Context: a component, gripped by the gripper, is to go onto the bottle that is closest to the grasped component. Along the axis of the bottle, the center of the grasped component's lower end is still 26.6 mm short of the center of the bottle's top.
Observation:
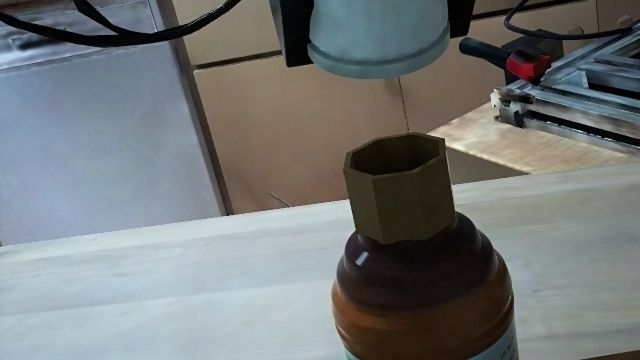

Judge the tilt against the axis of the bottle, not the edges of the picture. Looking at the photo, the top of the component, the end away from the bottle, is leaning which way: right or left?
right

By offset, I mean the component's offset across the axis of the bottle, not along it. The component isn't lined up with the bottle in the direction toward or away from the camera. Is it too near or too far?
Too near

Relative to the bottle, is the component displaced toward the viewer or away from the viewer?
Toward the viewer

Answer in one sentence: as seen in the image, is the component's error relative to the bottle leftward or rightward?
Its error is rightward.

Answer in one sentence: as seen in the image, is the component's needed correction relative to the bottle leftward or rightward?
Its needed correction is leftward.

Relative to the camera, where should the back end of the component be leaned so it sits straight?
Away from the camera
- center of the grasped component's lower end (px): (377, 42)
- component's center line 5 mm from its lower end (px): (376, 20)
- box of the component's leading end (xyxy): [307, 8, 449, 80]
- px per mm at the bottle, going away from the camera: 1.7
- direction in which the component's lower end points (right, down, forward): [0.10, 0.78, 0.62]
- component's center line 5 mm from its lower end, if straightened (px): (373, 18)
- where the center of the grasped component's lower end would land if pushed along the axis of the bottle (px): (398, 156)
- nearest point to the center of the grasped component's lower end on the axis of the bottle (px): (373, 40)
